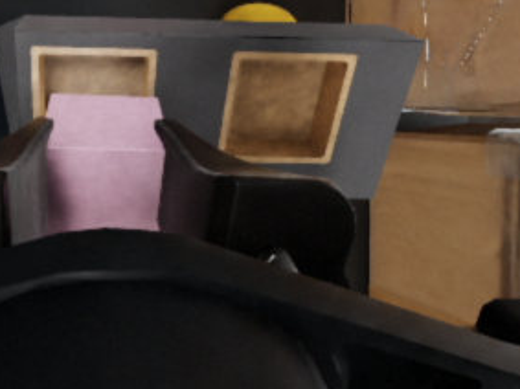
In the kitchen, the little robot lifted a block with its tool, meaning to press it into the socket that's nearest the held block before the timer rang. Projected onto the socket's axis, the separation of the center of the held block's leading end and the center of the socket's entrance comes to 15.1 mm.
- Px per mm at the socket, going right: 2.7
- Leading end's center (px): (102, 140)

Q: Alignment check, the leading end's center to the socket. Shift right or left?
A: Left

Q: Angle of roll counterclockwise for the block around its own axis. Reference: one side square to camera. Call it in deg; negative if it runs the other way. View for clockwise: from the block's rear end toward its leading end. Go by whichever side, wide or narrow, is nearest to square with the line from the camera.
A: -2.6
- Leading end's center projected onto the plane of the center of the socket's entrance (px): (102, 122)

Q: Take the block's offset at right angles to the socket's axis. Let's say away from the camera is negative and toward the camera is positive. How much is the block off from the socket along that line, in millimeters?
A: -6.2 mm

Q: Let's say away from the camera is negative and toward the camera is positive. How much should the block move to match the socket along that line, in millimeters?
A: +6.2 mm
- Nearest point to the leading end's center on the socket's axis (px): (91, 123)
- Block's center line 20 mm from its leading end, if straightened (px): (102, 170)

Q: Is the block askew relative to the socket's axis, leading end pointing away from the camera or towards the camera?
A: Towards

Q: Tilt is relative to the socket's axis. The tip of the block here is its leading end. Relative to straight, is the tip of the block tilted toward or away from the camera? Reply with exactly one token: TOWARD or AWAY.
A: TOWARD

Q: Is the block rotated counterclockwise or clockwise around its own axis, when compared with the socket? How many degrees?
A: 0.8° clockwise

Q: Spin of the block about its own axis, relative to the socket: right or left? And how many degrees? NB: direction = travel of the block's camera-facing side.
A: 0.8° right
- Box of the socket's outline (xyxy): [37, 53, 149, 154]
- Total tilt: 4.4°
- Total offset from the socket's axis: 7.2 mm
